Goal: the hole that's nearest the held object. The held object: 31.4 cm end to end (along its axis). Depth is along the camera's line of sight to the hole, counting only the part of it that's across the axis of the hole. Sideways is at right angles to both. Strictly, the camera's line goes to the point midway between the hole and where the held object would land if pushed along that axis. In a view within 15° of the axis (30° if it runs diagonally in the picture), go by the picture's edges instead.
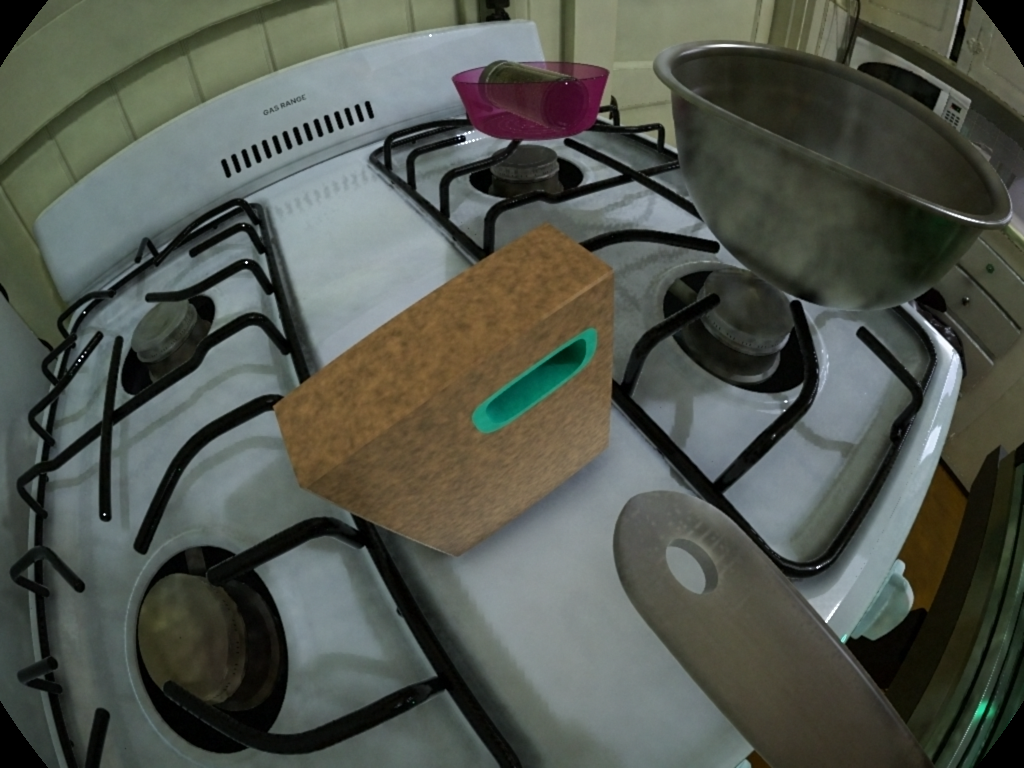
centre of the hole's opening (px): [539, 382]
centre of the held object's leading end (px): [629, 503]
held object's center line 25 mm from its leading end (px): [718, 604]
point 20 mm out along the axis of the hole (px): [605, 455]
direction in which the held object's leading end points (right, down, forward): [-0.56, -0.64, 0.53]
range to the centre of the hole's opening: 8.2 cm
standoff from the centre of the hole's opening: 29 mm
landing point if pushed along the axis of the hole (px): [536, 398]
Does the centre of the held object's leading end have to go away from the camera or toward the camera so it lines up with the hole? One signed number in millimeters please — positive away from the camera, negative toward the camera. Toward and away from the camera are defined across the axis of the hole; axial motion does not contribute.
-4
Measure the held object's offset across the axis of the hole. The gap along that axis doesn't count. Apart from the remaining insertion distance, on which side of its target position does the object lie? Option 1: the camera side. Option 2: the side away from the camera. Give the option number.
2
